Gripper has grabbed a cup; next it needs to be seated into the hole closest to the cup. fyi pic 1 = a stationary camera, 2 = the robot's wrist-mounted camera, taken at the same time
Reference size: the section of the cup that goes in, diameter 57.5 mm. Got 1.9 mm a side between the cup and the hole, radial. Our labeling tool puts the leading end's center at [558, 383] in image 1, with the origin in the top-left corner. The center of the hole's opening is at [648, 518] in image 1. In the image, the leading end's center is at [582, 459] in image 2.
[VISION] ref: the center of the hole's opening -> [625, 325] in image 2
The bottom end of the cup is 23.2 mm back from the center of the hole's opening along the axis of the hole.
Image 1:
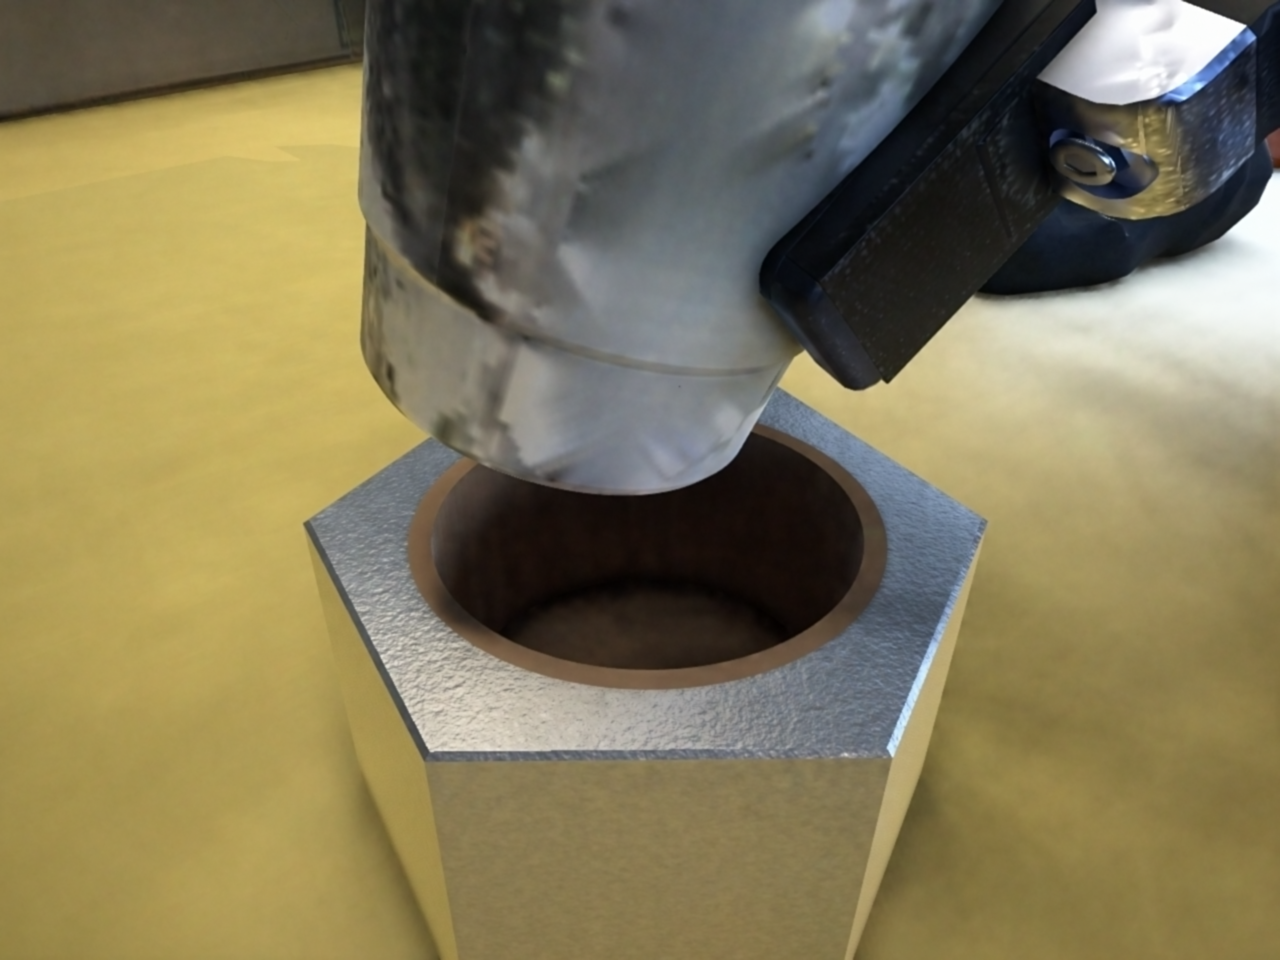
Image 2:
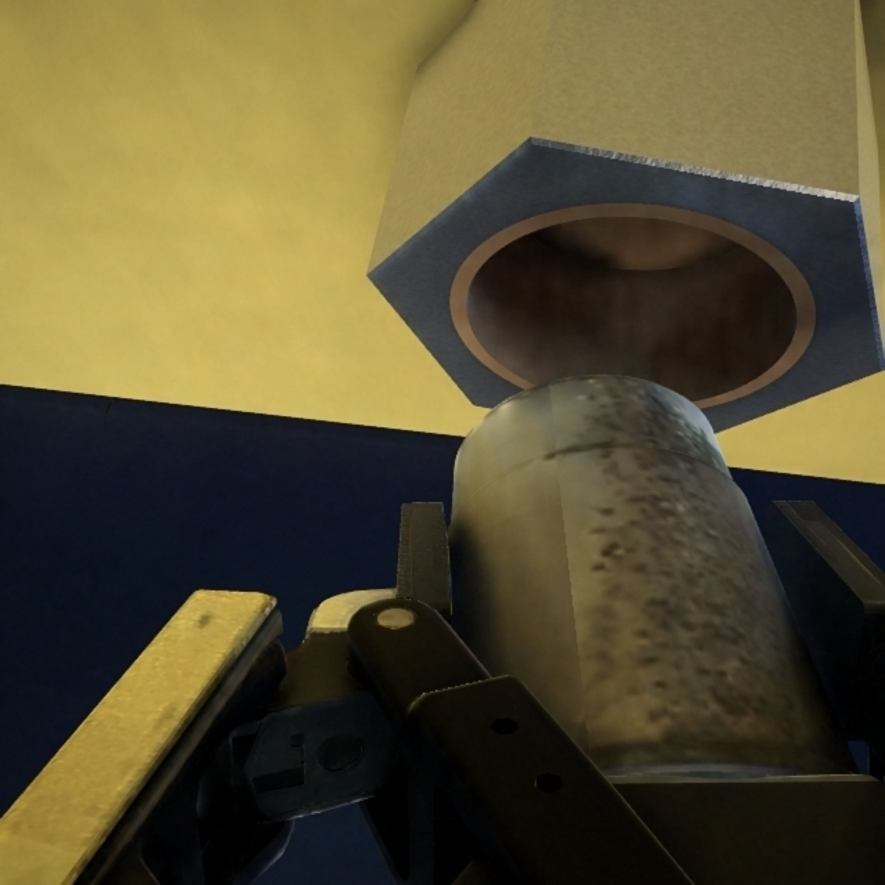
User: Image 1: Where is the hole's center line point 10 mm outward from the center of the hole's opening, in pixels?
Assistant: [649, 459]
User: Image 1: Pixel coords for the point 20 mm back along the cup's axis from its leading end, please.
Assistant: [602, 237]
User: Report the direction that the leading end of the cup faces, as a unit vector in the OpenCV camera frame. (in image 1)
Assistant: [-0.30, 0.79, 0.54]
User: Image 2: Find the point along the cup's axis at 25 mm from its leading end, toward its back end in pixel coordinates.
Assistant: [599, 573]
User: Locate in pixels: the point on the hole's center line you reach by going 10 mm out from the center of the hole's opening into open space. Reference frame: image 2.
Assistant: [620, 370]
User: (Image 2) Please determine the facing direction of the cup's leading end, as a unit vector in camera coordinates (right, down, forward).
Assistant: [-0.02, -0.77, 0.64]
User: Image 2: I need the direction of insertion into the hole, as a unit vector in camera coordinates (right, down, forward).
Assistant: [0.17, -0.88, 0.44]
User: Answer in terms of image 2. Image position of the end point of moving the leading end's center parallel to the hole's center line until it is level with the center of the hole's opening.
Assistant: [594, 354]
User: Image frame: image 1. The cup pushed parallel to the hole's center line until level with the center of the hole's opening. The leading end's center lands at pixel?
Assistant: [564, 531]
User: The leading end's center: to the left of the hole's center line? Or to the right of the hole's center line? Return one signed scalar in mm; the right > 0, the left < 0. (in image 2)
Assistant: -5.2
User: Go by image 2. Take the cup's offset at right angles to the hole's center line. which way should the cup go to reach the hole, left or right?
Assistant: right
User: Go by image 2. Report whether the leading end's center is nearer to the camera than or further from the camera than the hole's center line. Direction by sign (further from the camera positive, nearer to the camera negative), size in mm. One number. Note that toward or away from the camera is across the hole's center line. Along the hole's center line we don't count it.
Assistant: +11.1
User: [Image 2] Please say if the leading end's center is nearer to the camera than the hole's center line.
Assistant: No
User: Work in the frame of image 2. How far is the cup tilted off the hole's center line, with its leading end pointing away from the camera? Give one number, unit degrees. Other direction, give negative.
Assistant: +12
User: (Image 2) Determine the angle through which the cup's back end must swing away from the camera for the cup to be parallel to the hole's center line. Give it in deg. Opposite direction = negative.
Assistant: +12
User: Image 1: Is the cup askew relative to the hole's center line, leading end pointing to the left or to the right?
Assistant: Left
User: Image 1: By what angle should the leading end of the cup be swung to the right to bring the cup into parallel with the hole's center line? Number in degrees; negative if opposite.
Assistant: +17
